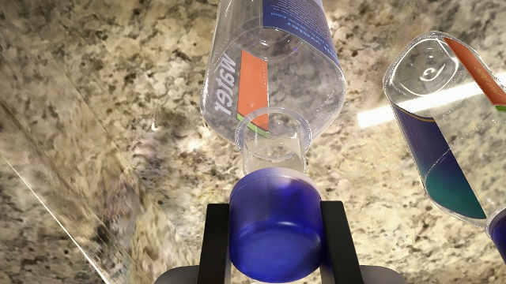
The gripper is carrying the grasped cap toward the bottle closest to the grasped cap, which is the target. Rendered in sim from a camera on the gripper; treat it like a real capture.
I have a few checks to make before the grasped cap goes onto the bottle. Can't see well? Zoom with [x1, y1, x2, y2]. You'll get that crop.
[180, 60, 400, 280]
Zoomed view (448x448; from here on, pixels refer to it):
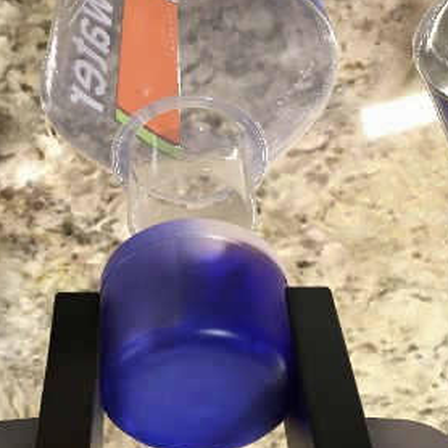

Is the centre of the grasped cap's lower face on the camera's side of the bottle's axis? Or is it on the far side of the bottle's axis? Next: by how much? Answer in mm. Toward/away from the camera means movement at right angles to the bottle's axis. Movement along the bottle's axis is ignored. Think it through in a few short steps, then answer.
Leading end at (193, 288), bottle at (192, 219)
Gap along the axis ≈ 27.1 mm
Pushed straight on, it lands at (189, 186)
Its miss has a component of 33.2 px towards the camera
Scale that way ≈ 4.05 px/mm
Offset = 33.2 / 4.05 = 8.2 mm
So: Camera's side, 8.2 mm
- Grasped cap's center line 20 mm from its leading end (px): (198, 383)
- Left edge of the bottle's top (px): (126, 221)
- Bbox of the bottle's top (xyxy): [126, 167, 257, 266]
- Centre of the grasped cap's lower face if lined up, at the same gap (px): (195, 322)
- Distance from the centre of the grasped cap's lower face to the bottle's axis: 8.2 mm
